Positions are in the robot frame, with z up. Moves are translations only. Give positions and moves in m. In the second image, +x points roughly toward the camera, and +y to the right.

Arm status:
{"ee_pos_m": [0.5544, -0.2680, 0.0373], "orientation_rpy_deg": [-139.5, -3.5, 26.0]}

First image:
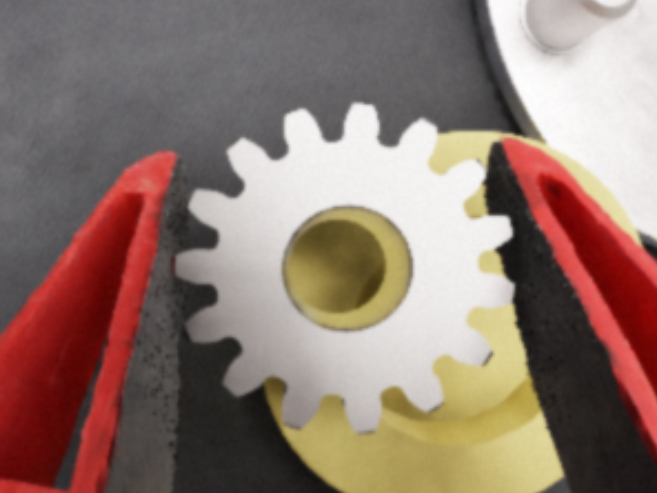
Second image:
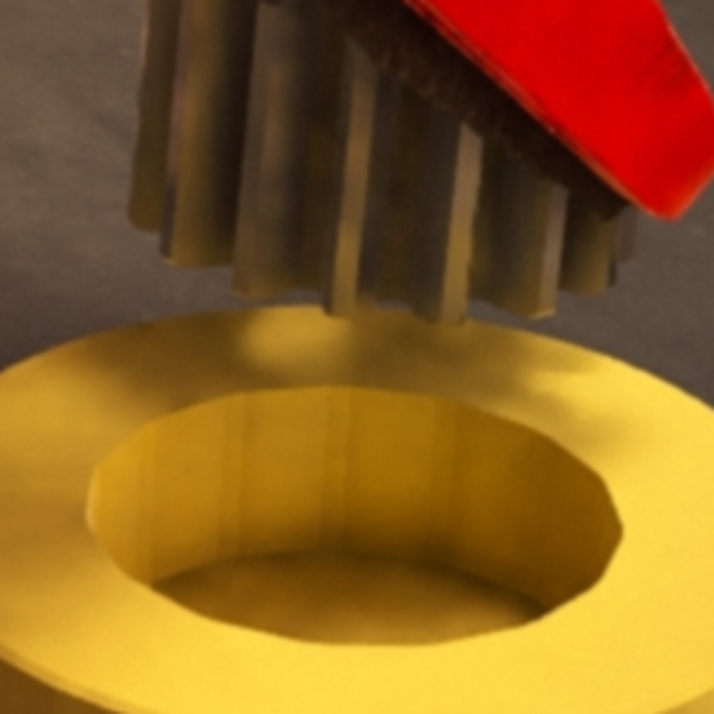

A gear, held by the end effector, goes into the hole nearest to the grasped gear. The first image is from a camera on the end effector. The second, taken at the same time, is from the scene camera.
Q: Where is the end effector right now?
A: [0.5544, -0.2680, 0.0373]
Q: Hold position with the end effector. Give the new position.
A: [0.5544, -0.2680, 0.0373]
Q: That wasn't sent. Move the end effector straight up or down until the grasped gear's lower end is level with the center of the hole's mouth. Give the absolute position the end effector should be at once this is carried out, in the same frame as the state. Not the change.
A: [0.5544, -0.2680, 0.0264]
